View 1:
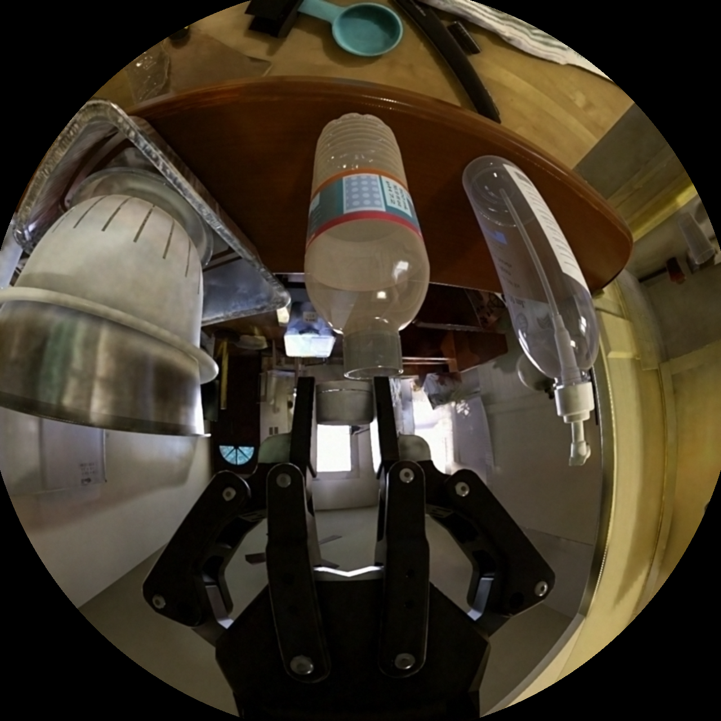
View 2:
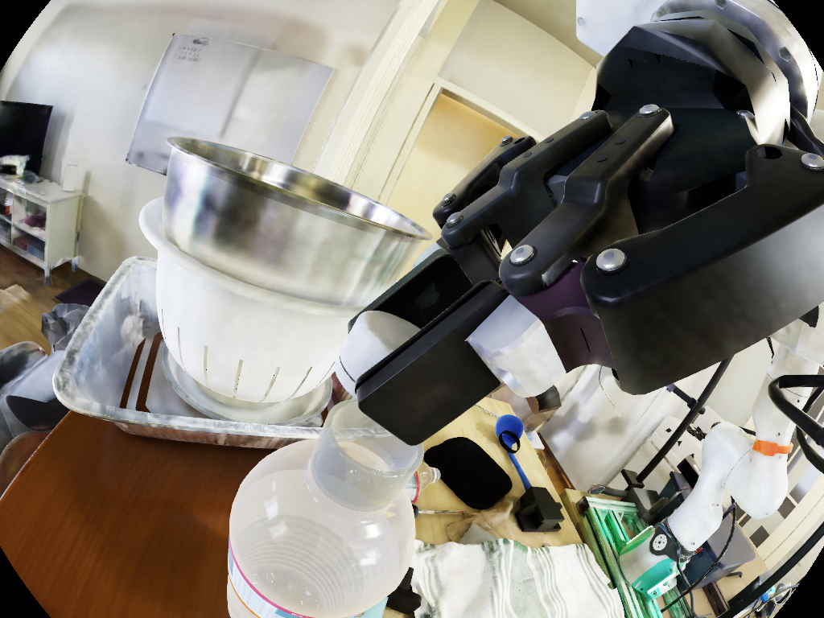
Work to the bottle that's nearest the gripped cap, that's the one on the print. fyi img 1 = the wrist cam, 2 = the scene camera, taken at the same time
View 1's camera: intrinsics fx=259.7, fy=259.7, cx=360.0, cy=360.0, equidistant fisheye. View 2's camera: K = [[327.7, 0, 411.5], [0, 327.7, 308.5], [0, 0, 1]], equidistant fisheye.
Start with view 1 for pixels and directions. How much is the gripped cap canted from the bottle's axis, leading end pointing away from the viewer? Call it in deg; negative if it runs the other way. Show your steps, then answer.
If it were straight, the gripped cap would be seen about 81° from end-on
It's seen about 76° from end-on
Its rear end leans 81 - 76 = 5° toward the viewer, so its leading end points away from the viewer
Final answer: 5

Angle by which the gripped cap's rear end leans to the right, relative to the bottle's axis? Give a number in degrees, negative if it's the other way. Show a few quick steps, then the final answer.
Leading end at (343, 388)
10 mm back along its center line: (344, 411)
If it were straight, that would be at (344, 411)
The difference has a component of 0.2 px to the left
At about 2.36 px/mm, that's 0.2 / 2.36 = 0.1 mm
Its rear end leans asin(0.1 / 10) = 1° that way, so its leading end points to the right
Final answer: -1

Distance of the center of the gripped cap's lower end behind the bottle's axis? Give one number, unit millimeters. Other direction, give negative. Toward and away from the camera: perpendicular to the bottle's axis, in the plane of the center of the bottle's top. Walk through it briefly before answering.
View 1: leading end at (343, 388), bottle at (373, 373)
View 2: leading end at (378, 382), bottle at (377, 433)
Let g be the gap along the axis, d the offset away from view 1's camera, and s the offset to the right in view 1
s ≈ -13.4 mm
In view 1 it looks 5.4 mm out along the axis: 0.98 g + 0.2 d + 0.01 s = 5.4
In view 2 it looks -6.1 mm across the axis (right is positive): -0.85 d + 0.53 s = -6.1
Solving: g = 5.9 mm, d = -1.2 mm
Final answer: -1.2
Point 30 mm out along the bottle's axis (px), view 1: (377, 442)
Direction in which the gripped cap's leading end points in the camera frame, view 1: [-0.04, -0.94, 0.34]
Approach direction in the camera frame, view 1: [-0.05, -0.97, 0.25]
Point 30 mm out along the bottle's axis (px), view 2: (431, 332)
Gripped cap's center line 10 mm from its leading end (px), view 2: (396, 353)
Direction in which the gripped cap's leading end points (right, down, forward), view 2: [-0.49, 0.83, 0.26]
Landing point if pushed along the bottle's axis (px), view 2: (370, 399)
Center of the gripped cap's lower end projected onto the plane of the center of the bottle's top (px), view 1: (343, 374)

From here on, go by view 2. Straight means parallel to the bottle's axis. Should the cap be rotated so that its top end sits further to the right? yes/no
no

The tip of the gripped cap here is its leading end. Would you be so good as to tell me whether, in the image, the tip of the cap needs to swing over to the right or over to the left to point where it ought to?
It needs to swing 4° over to the right.

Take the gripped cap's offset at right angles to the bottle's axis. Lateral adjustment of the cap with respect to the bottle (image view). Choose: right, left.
Right

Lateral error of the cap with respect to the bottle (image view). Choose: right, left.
Left
